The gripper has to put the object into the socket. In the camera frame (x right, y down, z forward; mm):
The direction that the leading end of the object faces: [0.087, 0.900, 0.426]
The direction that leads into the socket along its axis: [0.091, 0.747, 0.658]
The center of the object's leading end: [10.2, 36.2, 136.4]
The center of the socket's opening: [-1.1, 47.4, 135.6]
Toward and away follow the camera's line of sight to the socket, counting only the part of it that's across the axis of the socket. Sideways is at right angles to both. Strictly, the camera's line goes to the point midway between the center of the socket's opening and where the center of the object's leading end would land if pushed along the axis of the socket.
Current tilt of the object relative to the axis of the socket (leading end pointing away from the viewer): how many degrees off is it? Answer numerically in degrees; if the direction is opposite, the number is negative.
-16
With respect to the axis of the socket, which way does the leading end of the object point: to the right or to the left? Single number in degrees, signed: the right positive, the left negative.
-1
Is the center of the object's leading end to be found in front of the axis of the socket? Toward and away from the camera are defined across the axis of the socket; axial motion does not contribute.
no
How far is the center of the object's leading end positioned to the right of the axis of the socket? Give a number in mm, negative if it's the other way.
12.6
